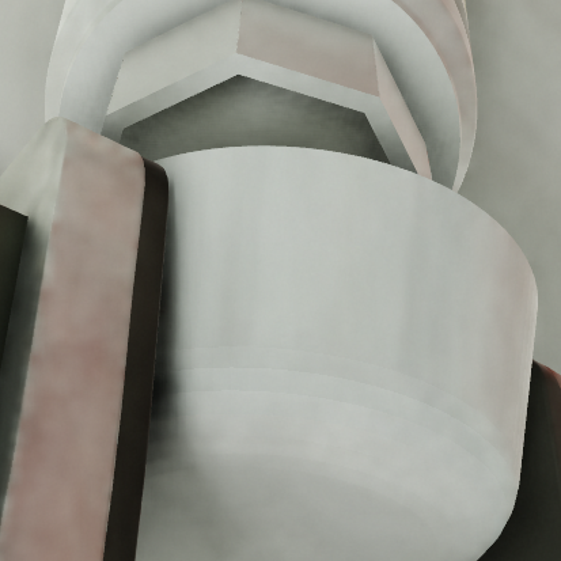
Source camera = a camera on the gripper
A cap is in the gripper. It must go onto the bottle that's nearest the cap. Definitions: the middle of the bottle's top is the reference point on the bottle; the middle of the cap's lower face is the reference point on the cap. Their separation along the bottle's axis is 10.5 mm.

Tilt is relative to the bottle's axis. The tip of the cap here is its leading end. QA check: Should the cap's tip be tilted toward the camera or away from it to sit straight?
The tip should be tilted 23° away from the camera.
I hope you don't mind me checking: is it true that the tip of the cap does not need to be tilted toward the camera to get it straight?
Yes
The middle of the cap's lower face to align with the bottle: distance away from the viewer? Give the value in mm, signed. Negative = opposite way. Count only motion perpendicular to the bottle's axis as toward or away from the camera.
-0.1
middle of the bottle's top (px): [253, 224]
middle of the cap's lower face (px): [285, 309]
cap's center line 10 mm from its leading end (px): [273, 445]
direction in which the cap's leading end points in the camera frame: [0.09, -0.82, 0.56]
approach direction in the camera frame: [0.04, -0.55, 0.84]
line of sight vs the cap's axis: 57°
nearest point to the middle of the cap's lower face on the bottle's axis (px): [247, 306]
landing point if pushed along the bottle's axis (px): [286, 227]
